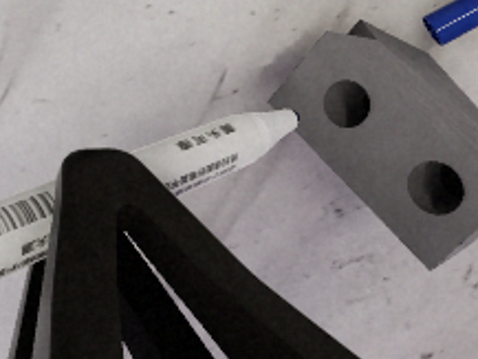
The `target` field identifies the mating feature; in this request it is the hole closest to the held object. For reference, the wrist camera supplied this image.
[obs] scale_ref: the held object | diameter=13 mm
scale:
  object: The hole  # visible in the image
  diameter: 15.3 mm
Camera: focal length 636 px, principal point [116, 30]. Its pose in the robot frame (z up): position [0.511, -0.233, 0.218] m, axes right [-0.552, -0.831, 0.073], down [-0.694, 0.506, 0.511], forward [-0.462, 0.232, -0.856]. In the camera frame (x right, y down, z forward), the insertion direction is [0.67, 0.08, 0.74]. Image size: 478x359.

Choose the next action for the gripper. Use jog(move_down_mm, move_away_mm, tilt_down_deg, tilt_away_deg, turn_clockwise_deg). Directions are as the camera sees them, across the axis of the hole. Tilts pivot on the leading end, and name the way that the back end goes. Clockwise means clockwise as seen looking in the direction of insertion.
jog(-3.0, -1.3, -12, -7, 0)

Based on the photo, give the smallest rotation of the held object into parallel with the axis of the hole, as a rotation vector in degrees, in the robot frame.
[5, 6, -11]

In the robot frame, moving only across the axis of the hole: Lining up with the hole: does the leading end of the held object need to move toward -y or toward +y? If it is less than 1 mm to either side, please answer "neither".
-y

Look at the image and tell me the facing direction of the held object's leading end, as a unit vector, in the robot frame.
[-0.62, -0.53, -0.58]

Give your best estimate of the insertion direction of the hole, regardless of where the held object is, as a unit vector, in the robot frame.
[-0.76, -0.34, -0.55]

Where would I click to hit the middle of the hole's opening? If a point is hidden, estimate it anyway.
[346, 103]

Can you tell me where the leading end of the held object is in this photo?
[298, 115]

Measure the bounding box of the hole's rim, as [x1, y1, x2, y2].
[323, 80, 370, 127]

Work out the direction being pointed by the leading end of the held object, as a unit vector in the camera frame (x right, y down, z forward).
[0.74, -0.14, 0.66]

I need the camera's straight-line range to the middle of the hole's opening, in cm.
21.8 cm

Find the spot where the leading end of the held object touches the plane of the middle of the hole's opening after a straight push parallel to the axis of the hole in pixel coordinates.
[342, 113]

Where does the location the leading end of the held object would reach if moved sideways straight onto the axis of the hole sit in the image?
[302, 104]

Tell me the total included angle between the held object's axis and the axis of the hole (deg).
13.7 degrees
